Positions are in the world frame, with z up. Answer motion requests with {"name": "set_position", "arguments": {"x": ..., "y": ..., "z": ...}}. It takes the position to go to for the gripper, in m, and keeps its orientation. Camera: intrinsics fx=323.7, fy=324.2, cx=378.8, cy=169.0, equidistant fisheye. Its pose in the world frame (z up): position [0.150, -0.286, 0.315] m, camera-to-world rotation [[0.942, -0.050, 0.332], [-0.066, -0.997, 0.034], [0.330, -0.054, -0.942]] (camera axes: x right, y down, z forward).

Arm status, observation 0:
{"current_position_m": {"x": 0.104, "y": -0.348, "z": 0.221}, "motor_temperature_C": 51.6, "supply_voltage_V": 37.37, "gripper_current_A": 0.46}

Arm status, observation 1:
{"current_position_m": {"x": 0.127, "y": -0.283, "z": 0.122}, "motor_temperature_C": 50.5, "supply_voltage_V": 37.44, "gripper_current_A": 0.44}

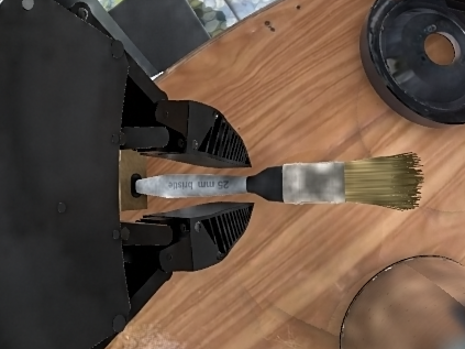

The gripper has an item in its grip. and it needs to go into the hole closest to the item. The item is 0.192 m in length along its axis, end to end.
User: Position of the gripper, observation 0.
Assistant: {"x": 0.104, "y": -0.348, "z": 0.221}
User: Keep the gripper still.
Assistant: {"name": "set_position", "arguments": {"x": 0.127, "y": -0.283, "z": 0.122}}
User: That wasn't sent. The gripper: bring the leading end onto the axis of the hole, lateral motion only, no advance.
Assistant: {"name": "set_position", "arguments": {"x": 0.127, "y": -0.282, "z": 0.122}}
